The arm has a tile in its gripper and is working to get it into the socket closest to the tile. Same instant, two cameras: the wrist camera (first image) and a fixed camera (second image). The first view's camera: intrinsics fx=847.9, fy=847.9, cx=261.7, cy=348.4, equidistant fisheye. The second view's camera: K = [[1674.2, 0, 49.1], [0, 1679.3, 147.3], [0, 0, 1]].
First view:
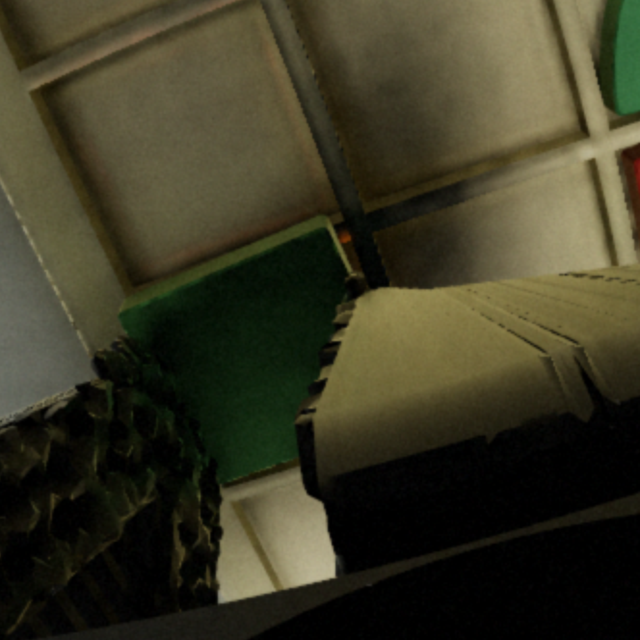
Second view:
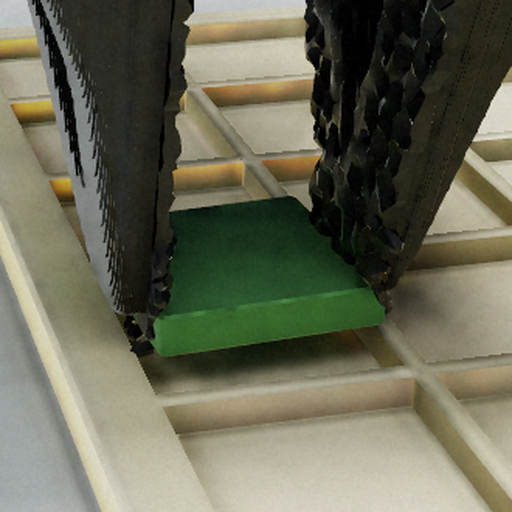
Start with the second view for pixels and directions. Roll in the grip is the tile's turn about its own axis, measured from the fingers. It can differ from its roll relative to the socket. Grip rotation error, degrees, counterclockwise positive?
+5°
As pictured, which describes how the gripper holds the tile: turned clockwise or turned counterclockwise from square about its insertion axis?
It's held turned counterclockwise from square.
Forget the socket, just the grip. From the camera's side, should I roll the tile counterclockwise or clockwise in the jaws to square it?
clockwise
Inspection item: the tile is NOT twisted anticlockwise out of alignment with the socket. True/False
False
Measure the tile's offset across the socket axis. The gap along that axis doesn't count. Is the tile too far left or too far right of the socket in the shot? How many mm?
Left, 1 mm
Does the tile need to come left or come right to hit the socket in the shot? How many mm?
Right, 1 mm
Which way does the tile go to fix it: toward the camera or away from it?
Toward the camera, 4 mm.
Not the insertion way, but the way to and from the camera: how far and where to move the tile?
4 mm closer to the camera
